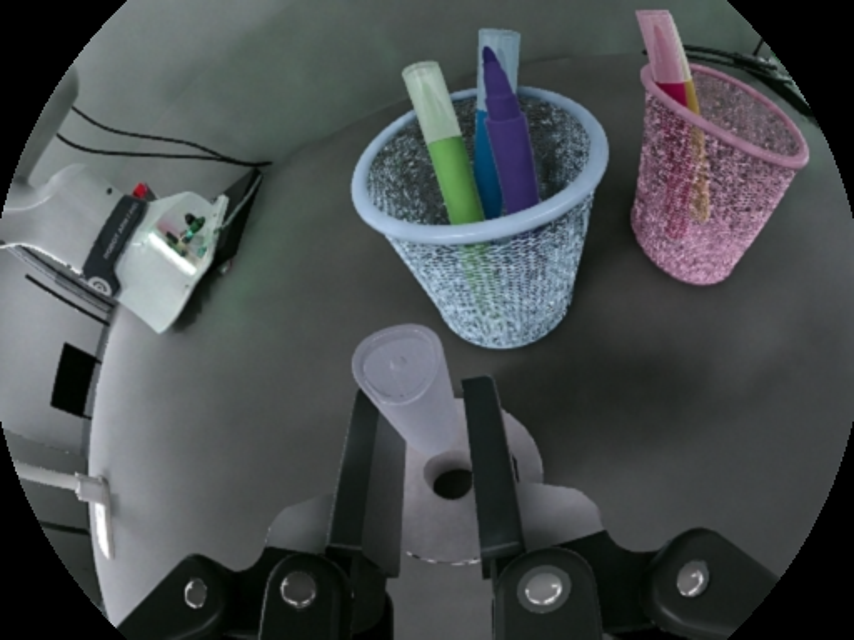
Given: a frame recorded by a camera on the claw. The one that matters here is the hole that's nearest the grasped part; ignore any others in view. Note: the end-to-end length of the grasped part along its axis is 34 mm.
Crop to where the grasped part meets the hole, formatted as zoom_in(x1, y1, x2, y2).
zoom_in(300, 270, 590, 560)
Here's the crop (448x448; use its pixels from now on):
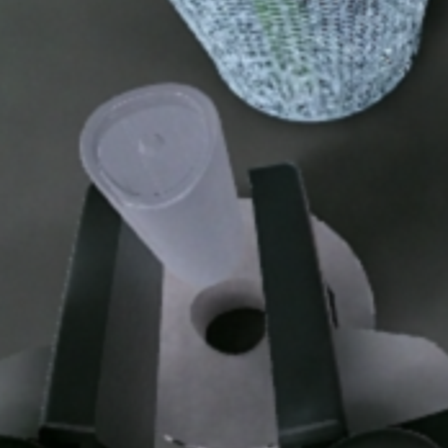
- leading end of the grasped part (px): (201, 242)
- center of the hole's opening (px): (232, 314)
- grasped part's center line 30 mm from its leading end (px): (157, 158)
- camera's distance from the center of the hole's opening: 10.3 cm
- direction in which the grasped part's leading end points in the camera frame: [0.17, 0.62, 0.77]
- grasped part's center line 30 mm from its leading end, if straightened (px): (158, 126)
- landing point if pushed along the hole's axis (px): (221, 296)
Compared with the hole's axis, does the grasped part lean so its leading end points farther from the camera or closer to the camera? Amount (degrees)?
farther, 8°
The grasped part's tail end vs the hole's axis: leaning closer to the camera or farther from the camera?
closer
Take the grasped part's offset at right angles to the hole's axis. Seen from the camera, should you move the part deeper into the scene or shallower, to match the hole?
Shallower
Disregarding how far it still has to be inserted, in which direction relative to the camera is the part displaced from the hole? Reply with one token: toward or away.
away
